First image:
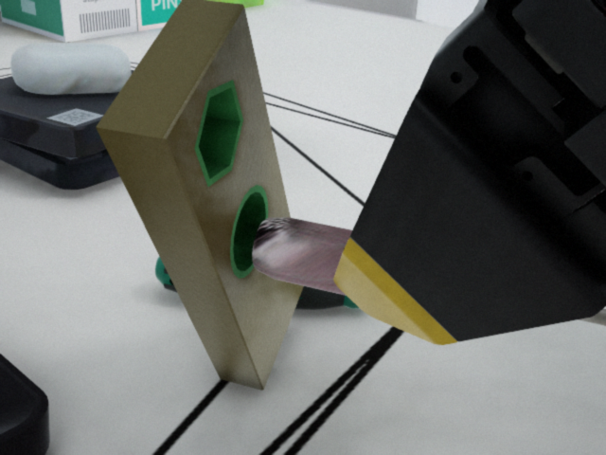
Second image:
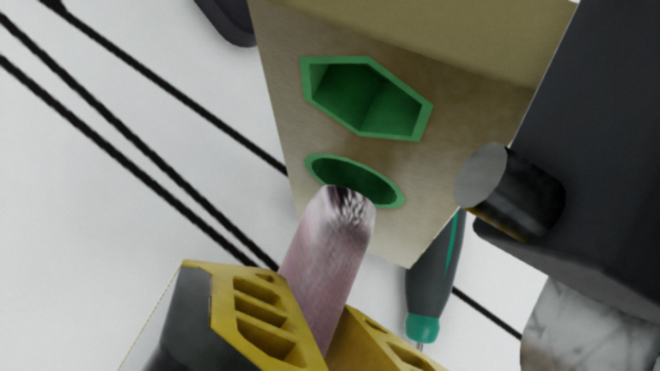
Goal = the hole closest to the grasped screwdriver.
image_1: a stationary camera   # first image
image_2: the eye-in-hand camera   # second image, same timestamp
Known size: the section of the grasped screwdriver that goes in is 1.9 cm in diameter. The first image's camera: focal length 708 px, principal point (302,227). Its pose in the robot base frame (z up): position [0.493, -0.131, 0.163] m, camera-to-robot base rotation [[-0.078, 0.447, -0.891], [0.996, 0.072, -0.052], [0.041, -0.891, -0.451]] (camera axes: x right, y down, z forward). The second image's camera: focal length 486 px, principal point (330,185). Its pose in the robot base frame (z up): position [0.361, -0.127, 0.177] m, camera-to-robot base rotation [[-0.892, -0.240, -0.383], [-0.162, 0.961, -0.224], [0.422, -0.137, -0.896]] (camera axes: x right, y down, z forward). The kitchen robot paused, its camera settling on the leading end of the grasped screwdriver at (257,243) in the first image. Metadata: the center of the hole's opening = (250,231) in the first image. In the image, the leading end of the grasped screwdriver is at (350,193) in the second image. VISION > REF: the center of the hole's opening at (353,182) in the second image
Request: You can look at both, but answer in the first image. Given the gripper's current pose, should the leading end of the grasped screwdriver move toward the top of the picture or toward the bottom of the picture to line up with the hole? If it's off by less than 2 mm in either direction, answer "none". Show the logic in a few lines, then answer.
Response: Leading end at (257,243), hole at (250,231)
Gap along the axis ≈ 1.5 mm
Pushed straight in, it lands at (253,242)
Its miss has a component of 9.4 px toward the bottom of the picture
Scale that way ≈ 3.32 px/mm
Offset = 9.4 / 3.32 = 2.8 mm
Final answer: up
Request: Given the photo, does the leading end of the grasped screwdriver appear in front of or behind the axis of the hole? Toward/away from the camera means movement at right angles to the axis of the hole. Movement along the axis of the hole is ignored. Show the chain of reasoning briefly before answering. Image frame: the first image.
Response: The first image: leading end at (257,243), hole at (250,231)
The second image: leading end at (350,193), hole at (353,182)
Let g be the gap along the axis, d the offset away from the first image's camera, and s the offset downward in the first image
s ≈ 2.8 mm
In the first image it looks 2.9 mm out along the axis: 0.94 g + 0.35 d = 2.9
In the second image it looks 0.5 mm across the axis (right is positive): 0.62 d - 0.78 s = 0.5
Solving: g = 1.5 mm, d = 4.3 mm
Final answer: behind
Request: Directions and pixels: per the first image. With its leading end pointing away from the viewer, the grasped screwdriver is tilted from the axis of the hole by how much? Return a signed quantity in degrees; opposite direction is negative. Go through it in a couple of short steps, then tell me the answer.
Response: Leading end at (257,243)
20 mm back along its center line: (320,256)
If it were straight, that would be at (320,256)
The difference has a component of 0.6 px away from the viewer
At about 0.86 px/mm, that's 0.6 / 0.86 = 0.7 mm
Its back end leans asin(0.7 / 20) = 2° that way, so its leading end points toward the viewer
Final answer: -2
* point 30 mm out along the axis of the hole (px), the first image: (346,251)
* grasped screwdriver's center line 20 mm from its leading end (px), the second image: (322,262)
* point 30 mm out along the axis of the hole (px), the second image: (307,288)
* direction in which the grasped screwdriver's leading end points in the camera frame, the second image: [0.38, -0.88, 0.29]
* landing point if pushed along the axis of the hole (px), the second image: (352,189)
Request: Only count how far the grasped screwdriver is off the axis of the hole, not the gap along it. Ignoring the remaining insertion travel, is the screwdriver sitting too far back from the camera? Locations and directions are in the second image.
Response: Yes.
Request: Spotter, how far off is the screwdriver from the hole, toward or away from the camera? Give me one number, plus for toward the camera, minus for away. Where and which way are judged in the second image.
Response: -5.1 mm
